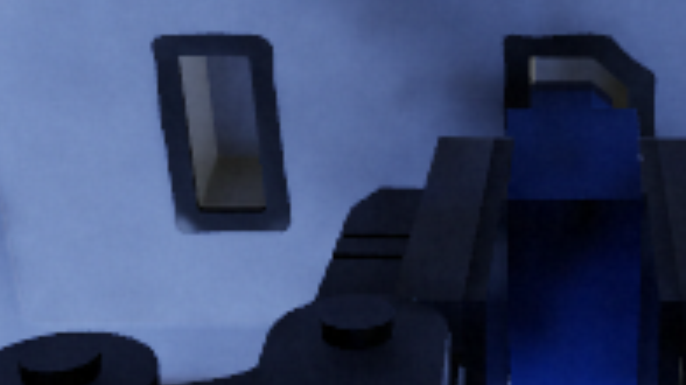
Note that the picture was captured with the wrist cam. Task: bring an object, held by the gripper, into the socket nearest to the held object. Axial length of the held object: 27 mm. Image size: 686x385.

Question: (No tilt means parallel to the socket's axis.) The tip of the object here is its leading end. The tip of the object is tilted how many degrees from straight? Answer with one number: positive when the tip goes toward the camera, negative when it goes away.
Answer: -5°
